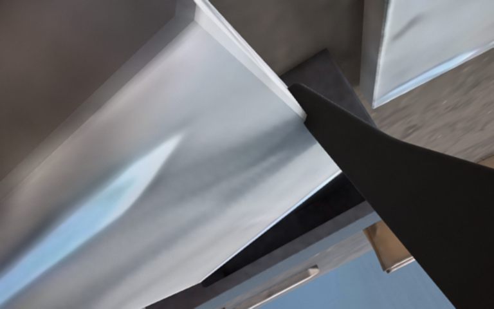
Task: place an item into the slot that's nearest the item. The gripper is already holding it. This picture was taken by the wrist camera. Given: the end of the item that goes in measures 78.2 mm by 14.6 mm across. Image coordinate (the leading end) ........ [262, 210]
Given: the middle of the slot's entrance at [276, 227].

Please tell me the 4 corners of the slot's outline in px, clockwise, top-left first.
[189, 255], [352, 163], [372, 196], [203, 289]

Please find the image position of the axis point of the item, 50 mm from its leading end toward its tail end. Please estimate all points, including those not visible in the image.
[218, 215]

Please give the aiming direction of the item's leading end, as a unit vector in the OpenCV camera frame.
[0.29, 0.08, 0.95]

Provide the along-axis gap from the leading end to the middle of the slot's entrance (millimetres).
11 mm

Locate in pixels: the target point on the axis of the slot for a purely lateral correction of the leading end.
[269, 224]

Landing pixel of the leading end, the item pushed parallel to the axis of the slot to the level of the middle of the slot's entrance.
[270, 213]

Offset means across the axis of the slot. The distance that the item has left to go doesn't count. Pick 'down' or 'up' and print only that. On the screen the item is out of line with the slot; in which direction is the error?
up

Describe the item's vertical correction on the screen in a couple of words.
Move it down

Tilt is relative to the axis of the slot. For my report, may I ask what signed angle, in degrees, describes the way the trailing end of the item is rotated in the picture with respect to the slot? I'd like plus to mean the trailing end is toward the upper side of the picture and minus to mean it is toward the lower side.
-7°

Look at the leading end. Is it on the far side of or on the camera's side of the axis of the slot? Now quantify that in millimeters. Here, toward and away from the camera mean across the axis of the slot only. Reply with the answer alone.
Far side, 5 mm

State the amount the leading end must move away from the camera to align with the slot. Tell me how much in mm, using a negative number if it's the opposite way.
-5

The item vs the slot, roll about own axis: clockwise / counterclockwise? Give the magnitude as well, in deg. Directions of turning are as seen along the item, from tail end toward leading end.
Counterclockwise, 8°

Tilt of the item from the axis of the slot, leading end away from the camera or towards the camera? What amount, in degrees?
Away, 5°

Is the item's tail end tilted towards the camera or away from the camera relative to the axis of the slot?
Towards
